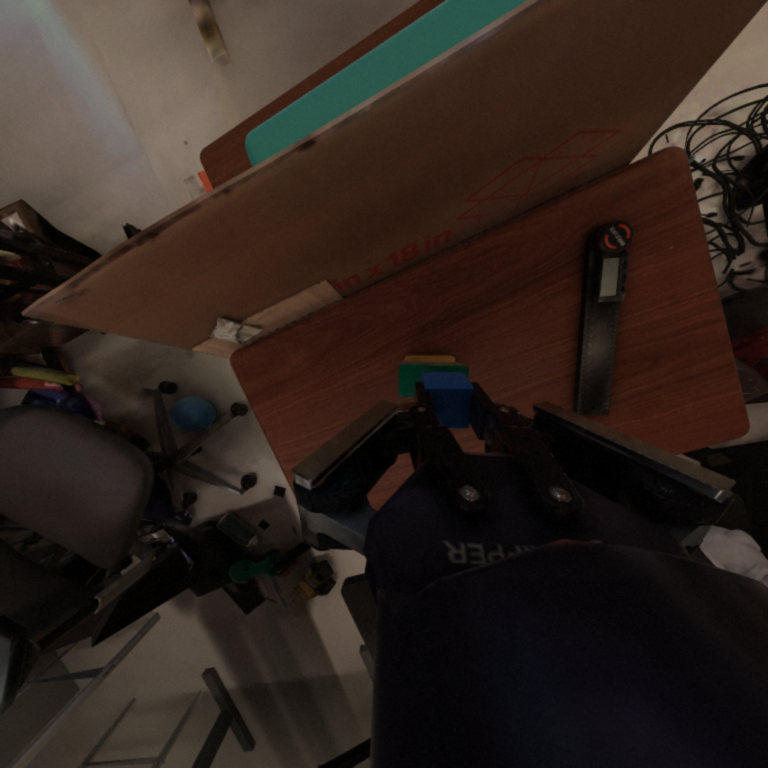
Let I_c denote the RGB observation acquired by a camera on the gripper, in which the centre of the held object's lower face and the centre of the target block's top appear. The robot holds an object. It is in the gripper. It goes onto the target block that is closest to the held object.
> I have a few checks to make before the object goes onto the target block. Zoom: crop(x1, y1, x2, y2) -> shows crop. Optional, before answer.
crop(380, 300, 510, 430)
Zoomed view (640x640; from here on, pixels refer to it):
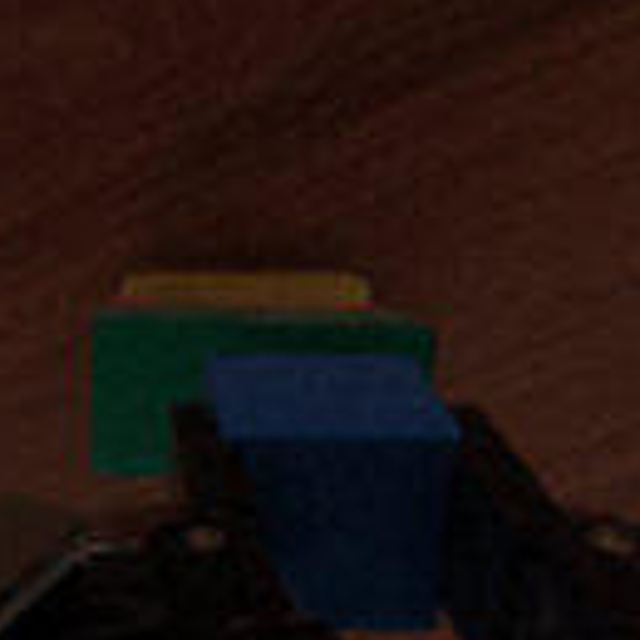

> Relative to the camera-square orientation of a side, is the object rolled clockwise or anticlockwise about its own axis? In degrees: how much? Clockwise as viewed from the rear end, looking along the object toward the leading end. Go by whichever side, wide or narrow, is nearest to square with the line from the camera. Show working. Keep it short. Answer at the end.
Across its leading end, its midline runs from (198, 443) to (400, 444)
Square to the camera, that would run from (204, 478) to (396, 407)
So it's rolled about 23° clockwise
Final answer: 23° clockwise

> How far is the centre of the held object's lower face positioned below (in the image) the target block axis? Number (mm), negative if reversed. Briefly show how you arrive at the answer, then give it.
Leading end at (299, 443), target block at (259, 403)
Gap along the axis ≈ 31.7 mm
Pushed straight on, it lands at (280, 407)
Its miss has a component of 3.9 px toward the bottom of the picture
Scale that way ≈ 5.6 px/mm
Offset = 3.9 / 5.6 = 0.7 mm
Final answer: 0.7

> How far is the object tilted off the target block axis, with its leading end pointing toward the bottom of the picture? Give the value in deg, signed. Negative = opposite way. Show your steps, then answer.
Leading end at (299, 443)
20 mm back along its center line: (323, 506)
If it were straight, that would be at (314, 473)
The difference has a component of 34.3 px toward the bottom of the picture
At about 7.25 px/mm, that's 34.3 / 7.25 = 4.7 mm
Its rear end leans asin(4.7 / 20) = 14° that way, so its leading end points toward the top of the picture
Final answer: -14

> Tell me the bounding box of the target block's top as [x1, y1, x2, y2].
[89, 317, 440, 490]

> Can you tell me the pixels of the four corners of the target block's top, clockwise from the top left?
(92, 317), (440, 325), (428, 490), (89, 477)

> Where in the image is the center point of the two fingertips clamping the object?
(313, 466)

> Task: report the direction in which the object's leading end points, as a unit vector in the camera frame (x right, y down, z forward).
[0.05, -0.40, 0.91]
